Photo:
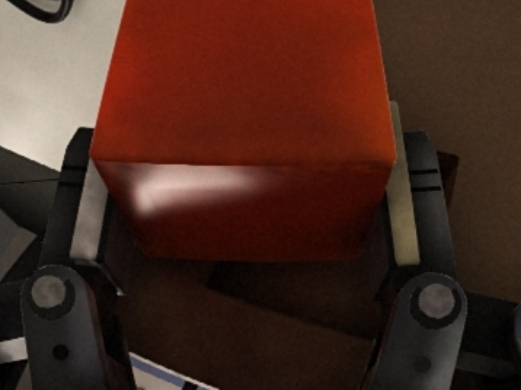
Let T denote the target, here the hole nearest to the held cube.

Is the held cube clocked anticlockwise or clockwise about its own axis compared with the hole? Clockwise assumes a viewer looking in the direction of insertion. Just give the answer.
Anticlockwise
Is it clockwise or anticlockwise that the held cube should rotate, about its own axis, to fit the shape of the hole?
Clockwise
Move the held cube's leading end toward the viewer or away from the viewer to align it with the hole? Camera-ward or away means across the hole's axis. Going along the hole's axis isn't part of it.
Toward
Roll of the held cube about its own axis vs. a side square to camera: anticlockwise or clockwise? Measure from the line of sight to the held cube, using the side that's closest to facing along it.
Clockwise
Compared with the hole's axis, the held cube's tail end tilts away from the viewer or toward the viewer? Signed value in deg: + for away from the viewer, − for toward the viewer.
1.9
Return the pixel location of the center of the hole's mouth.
(337, 220)
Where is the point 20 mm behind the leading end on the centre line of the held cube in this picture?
(251, 126)
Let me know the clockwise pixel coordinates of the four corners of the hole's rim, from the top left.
(273, 106), (460, 155), (414, 351), (194, 282)
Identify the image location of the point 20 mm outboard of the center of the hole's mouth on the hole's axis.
(346, 187)
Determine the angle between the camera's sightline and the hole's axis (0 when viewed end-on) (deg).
21.6
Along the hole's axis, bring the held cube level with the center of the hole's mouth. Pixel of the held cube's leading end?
(254, 174)
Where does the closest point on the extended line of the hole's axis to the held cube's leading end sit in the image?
(339, 215)
